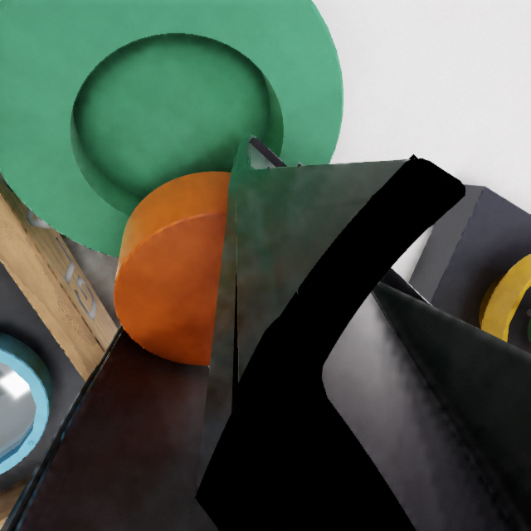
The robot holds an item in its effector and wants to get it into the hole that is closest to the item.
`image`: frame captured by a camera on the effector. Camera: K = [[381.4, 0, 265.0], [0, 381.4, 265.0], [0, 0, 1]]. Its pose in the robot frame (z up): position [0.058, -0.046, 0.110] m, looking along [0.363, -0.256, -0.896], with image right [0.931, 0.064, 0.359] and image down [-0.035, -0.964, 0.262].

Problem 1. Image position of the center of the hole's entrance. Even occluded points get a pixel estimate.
[185, 148]

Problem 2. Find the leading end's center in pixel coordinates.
[214, 252]

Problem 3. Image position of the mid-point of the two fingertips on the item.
[247, 279]

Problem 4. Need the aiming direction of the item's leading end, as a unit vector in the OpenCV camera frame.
[-0.19, -0.61, 0.77]

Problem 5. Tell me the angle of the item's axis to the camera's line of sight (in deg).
36°

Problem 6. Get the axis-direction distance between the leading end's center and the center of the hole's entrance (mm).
8.9 mm

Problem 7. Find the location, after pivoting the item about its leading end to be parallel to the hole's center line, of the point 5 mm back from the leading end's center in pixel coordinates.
[218, 269]

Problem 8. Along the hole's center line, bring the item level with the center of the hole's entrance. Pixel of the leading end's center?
[206, 224]

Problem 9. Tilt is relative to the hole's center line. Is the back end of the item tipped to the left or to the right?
left

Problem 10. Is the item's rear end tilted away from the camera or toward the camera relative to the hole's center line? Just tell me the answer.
Toward

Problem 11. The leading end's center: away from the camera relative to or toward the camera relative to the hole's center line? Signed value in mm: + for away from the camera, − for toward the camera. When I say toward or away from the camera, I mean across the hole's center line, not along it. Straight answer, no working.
19.3

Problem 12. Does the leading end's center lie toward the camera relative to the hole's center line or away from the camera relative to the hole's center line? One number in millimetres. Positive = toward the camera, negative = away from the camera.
-19.3

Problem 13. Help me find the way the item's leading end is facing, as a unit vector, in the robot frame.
[0.12, 0.38, -0.92]

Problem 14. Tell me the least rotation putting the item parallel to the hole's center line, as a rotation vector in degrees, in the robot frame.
[9, 6, 4]

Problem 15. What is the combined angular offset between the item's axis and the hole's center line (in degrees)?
11°
